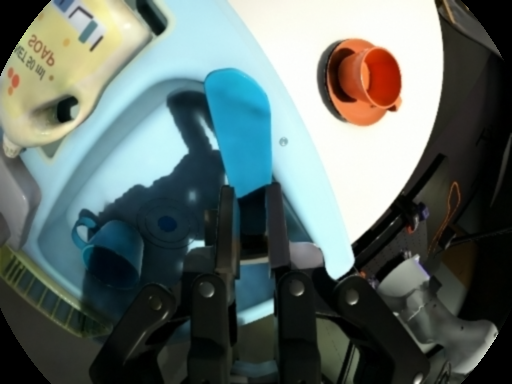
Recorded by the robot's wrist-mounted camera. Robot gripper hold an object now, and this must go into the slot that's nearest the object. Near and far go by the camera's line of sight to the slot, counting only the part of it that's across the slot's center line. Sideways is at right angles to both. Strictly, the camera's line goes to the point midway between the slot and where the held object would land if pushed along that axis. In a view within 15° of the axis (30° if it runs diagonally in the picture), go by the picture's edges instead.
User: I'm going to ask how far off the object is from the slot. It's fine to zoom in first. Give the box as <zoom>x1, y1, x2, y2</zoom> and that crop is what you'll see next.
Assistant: <zoom>210, 160, 310, 260</zoom>
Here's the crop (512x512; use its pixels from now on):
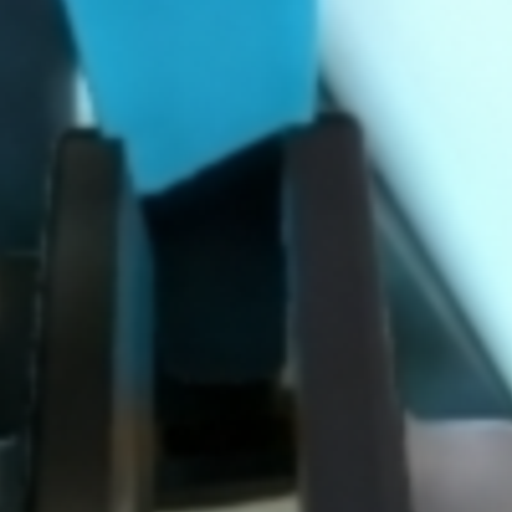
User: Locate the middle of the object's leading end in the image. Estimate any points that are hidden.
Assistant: (228, 374)
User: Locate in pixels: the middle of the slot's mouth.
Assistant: (227, 436)
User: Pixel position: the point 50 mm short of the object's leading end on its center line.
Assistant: (195, 160)
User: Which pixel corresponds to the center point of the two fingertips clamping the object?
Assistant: (213, 182)
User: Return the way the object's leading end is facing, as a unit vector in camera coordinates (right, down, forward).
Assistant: [0.05, 0.56, 0.83]
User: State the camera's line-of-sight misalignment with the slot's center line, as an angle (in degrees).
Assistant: 19°
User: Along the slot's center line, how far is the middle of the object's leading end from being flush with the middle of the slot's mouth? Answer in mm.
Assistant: 2 mm
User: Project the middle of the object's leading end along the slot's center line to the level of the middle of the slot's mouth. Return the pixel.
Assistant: (225, 381)
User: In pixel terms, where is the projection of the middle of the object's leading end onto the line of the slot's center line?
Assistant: (230, 431)
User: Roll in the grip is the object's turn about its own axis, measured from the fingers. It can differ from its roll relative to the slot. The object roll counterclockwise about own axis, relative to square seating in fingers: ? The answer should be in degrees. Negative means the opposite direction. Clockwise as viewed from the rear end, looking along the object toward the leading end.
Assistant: 1
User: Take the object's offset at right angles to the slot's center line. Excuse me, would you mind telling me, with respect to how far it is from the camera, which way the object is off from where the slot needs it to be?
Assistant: Too far from the camera
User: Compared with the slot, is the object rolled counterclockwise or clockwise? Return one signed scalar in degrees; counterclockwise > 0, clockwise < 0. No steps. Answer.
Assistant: -5
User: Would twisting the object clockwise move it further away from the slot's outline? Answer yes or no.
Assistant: Yes
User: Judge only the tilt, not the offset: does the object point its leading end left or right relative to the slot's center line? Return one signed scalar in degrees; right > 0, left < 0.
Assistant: 12
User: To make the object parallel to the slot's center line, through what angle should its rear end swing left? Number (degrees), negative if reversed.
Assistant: -12
